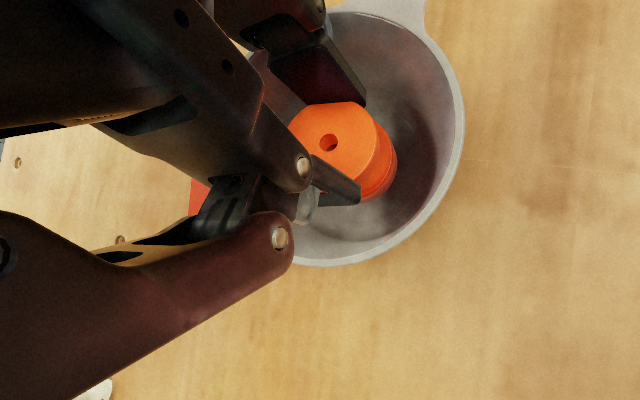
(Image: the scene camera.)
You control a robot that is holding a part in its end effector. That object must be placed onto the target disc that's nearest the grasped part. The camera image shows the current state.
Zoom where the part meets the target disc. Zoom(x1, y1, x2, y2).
zoom(220, 70, 430, 280)
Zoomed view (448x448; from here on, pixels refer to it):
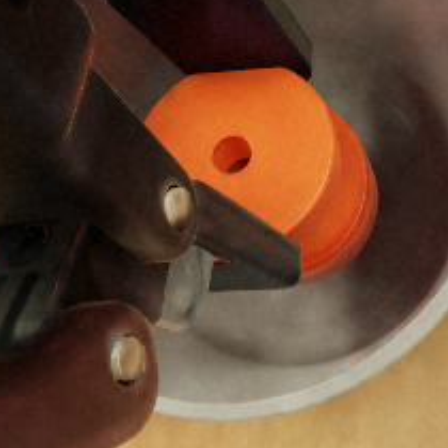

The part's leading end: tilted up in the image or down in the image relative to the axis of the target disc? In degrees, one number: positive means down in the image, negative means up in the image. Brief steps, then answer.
Leading end at (241, 174)
10 mm back along its center line: (228, 152)
If it were straight, that would be at (225, 161)
The difference has a component of 8.0 px up in the image
At about 5.5 px/mm, that's 8.0 / 5.5 = 1.5 mm
Its tail end leans asin(1.5 / 10) = 9° that way, so its leading end points down in the image
Final answer: +9
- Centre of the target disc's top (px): (274, 185)
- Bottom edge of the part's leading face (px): (238, 269)
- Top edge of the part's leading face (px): (244, 86)
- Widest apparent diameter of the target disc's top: 188 px
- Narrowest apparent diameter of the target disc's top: 174 px
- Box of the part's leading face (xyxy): [150, 86, 341, 269]
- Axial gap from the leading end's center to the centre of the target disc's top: 9.2 mm
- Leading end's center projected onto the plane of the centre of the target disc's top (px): (255, 185)
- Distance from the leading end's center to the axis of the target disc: 4.1 mm
